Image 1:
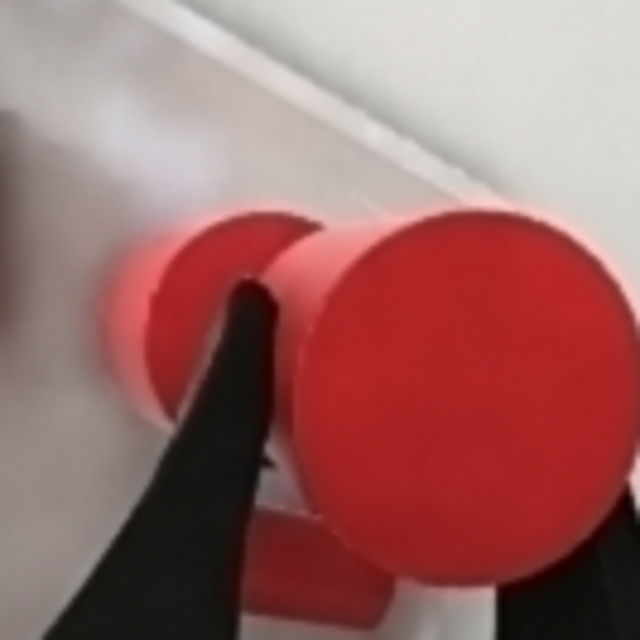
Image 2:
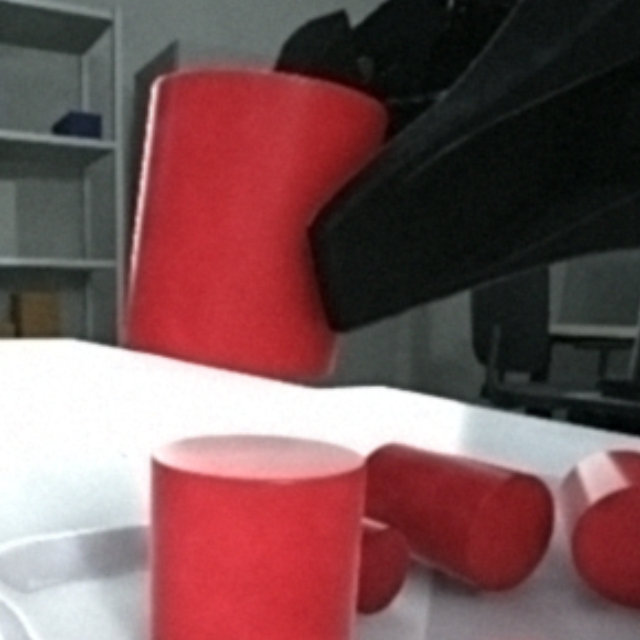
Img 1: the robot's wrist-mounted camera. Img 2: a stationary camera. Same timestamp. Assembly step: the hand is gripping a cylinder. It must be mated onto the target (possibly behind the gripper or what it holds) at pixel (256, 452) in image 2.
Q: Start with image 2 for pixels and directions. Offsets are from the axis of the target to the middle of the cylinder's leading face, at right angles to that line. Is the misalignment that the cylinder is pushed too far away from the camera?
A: Yes

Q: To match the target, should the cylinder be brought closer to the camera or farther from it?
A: Closer

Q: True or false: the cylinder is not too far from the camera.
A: False

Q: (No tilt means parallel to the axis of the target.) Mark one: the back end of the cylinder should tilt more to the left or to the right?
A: left

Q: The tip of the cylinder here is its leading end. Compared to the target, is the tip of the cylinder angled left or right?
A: Left.

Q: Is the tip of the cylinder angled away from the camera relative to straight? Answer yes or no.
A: yes

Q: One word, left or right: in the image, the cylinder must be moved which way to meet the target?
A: right
